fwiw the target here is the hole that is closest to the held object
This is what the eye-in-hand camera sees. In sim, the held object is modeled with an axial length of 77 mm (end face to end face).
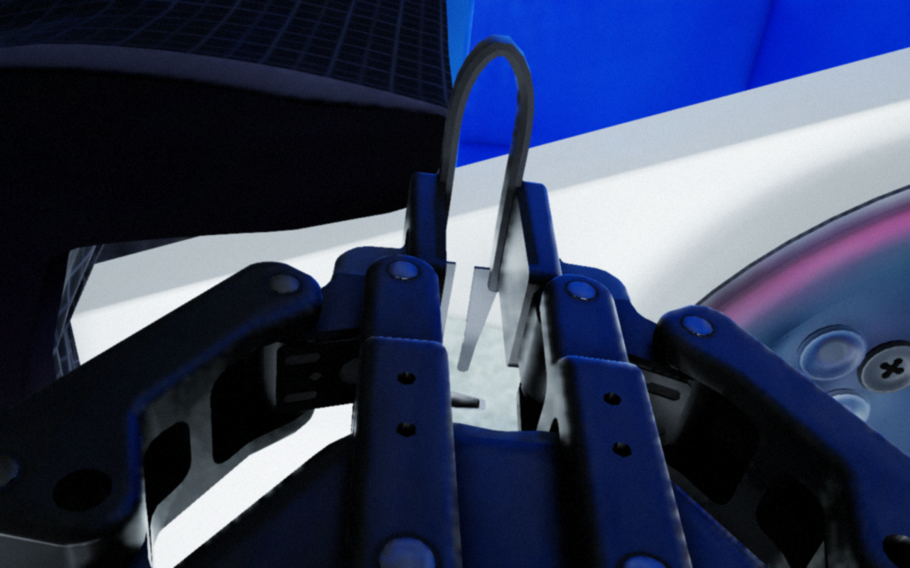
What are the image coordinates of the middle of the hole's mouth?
(445, 398)

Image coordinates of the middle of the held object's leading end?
(448, 368)

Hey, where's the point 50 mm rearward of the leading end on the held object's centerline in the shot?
(480, 171)

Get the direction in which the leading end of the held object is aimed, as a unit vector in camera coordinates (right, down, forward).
[-0.14, 0.87, 0.48]

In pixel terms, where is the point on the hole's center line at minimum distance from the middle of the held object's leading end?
(456, 366)

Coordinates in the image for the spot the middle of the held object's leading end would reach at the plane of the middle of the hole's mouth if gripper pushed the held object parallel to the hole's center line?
(437, 400)

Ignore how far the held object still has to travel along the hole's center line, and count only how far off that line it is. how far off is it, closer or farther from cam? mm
closer, 1.7 mm

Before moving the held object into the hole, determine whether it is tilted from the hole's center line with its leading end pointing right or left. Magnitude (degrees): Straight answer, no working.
Right, 7°

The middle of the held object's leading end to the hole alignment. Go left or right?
Right

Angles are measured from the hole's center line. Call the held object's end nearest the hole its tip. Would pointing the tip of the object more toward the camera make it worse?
Yes

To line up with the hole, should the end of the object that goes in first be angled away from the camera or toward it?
away

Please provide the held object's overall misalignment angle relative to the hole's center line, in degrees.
8°
